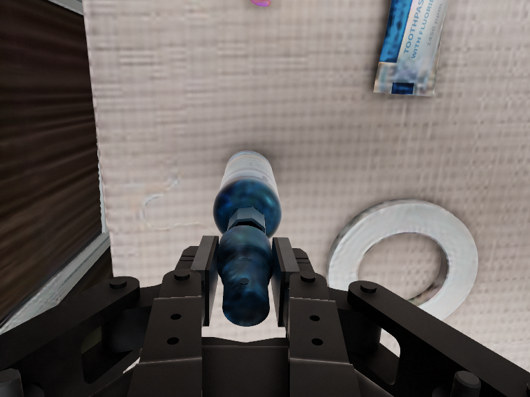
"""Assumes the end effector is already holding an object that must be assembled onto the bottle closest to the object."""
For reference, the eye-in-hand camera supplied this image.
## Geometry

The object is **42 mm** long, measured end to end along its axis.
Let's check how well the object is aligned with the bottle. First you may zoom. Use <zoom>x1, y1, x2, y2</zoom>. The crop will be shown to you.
<zoom>180, 170, 330, 320</zoom>
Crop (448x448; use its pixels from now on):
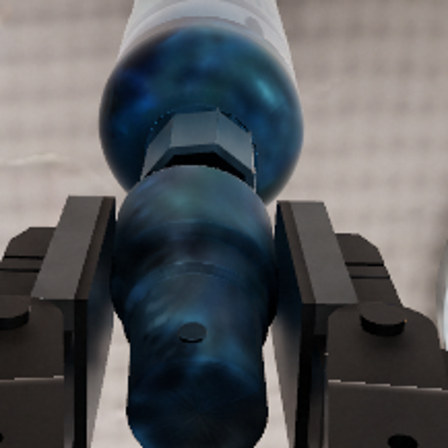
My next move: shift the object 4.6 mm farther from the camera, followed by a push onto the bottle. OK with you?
Not yet. That move goes the wrong way. Tilt the object's back end 8 degrees closer to the camera, pivoting on its leading end. Move the object 4.6 mm closer to the camera. Then slide it straight on.
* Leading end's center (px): [194, 230]
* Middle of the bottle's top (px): [199, 199]
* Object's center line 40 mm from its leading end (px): [189, 405]
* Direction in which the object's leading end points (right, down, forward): [-0.03, -0.41, 0.91]
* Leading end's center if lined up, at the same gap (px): [198, 203]
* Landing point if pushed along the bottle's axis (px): [194, 226]
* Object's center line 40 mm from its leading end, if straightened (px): [186, 369]
